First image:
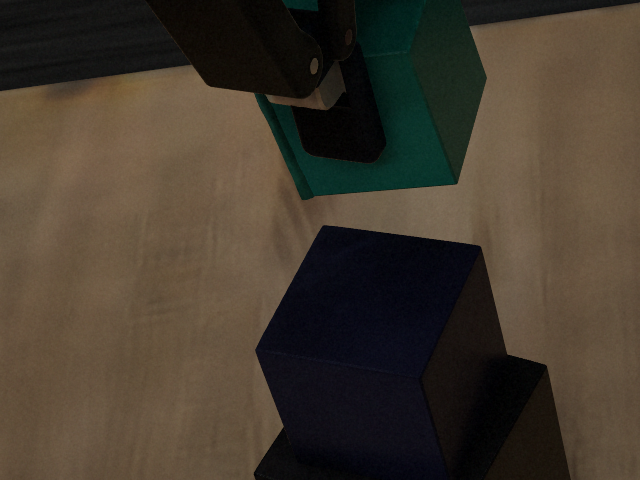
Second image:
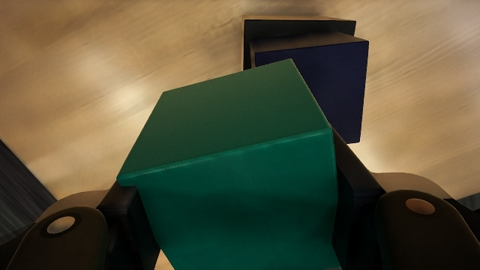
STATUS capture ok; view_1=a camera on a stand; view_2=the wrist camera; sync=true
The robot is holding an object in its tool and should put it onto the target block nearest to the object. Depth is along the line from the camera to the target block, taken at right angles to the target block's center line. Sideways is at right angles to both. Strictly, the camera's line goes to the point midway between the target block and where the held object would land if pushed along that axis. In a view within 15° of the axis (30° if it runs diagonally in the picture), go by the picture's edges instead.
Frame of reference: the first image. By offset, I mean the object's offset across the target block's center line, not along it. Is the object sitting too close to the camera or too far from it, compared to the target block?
Too far
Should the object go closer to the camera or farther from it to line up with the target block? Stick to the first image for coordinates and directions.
Closer
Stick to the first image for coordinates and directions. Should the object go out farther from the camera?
No
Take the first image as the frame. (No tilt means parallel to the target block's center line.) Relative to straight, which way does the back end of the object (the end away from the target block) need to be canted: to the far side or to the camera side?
Camera side
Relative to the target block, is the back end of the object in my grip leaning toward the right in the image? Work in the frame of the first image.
No
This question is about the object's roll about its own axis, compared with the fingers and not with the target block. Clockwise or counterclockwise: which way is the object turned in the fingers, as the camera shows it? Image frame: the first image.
counterclockwise
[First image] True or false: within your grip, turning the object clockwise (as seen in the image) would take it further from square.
False
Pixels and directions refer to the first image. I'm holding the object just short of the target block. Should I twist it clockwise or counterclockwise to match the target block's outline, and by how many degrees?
Clockwise, 9 degrees.
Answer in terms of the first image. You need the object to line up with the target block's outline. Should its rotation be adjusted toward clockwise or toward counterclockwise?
It should be adjusted toward clockwise.
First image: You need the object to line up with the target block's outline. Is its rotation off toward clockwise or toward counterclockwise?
It's off toward counterclockwise.
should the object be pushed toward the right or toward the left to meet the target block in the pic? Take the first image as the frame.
toward the left
